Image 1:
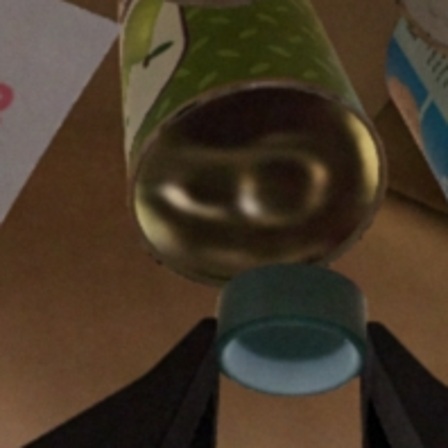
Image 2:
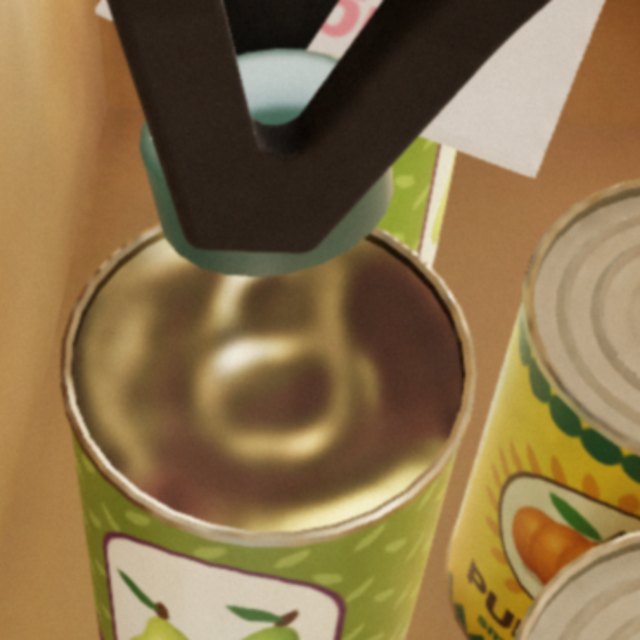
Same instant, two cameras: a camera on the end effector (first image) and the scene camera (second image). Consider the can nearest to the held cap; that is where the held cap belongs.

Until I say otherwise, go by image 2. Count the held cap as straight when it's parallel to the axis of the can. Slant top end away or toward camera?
toward
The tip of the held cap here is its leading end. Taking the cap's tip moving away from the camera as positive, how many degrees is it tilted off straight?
-9.9°
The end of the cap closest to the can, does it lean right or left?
It leans right.
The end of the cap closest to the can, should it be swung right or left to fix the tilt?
It should be swung left.
